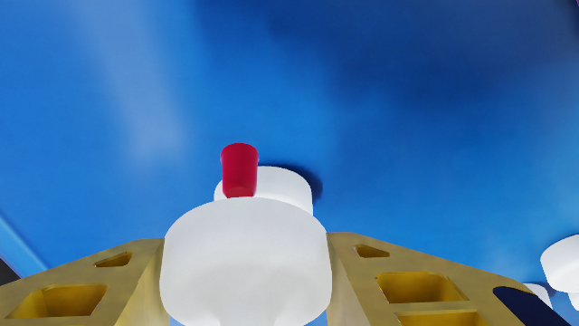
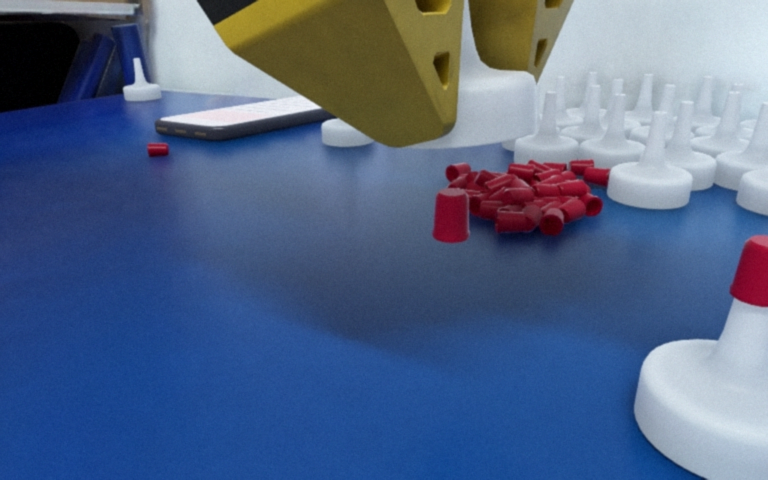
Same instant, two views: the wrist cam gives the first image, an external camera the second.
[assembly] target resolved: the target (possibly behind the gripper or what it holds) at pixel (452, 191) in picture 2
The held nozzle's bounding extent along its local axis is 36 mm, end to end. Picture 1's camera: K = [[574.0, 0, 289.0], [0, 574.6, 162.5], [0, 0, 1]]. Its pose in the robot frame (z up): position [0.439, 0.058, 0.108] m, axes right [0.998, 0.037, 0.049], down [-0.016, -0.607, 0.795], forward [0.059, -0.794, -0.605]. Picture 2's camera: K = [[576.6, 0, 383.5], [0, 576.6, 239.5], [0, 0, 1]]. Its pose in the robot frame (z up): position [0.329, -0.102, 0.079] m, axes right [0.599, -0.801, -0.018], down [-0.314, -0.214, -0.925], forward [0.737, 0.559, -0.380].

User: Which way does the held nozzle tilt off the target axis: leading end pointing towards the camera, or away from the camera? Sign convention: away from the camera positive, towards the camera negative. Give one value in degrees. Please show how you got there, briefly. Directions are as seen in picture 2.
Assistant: If it were straight, the held nozzle would be seen about 78° from end-on
It's seen about 81° from end-on
Its back end leans 81 - 78 = 3° away from the camera, so its leading end points towards the camera
So: -3
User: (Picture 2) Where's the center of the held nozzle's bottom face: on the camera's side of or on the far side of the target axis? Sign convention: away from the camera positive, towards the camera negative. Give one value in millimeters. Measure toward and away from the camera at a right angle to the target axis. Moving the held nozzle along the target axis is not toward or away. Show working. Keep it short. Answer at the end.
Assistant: Picture 2: leading end at (459,134), target at (452,191)
Picture 1: leading end at (247,249), target at (239,194)
Let g be the gap along the axis, d the offset away from picture 2's camera, and s the offset to the right in picture 2
s ≈ 1.2 mm
In picture 2 it looks 12.3 mm out along the axis: 0.95 g + 0.3 d = 12.3
In picture 1 it looks 1.6 mm across the axis (right is positive): 0.85 d + 0.53 s = 1.6
Solving: g = 12.6 mm, d = 1.1 mm
So: 1.1
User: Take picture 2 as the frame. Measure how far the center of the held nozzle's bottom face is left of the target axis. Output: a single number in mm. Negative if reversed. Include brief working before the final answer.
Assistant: Leading end at (459,134), target at (452,191)
Gap along the axis ≈ 12.6 mm
Pushed straight on, it lands at (457,190)
Its miss has a component of 5.3 px right
Scale that way ≈ 4.55 px/mm
Offset = 5.3 / 4.55 = 1.2 mm
So: -1.2
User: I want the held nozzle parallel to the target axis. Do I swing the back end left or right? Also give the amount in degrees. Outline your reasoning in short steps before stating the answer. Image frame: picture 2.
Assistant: Leading end at (459,134)
10 mm back along its center line: (456,86)
If it were straight, that would be at (460,86)
The difference has a component of 4.3 px left
At about 4.85 px/mm, that's 4.3 / 4.85 = 0.9 mm
Its back end leans asin(0.9 / 10) = 5° that way, so its leading end points right
So: Right, 5°
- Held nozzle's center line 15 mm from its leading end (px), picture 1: (247,319)
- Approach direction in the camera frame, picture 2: [0.02, 0.93, 0.38]
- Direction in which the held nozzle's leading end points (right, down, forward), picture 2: [0.10, 0.94, 0.32]
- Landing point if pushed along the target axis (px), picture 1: (247,195)
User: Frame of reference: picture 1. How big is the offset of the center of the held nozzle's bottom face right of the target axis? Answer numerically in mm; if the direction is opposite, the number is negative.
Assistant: 1.6
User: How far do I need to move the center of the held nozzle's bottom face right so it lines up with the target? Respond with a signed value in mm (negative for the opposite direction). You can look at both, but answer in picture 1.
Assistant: -1.6
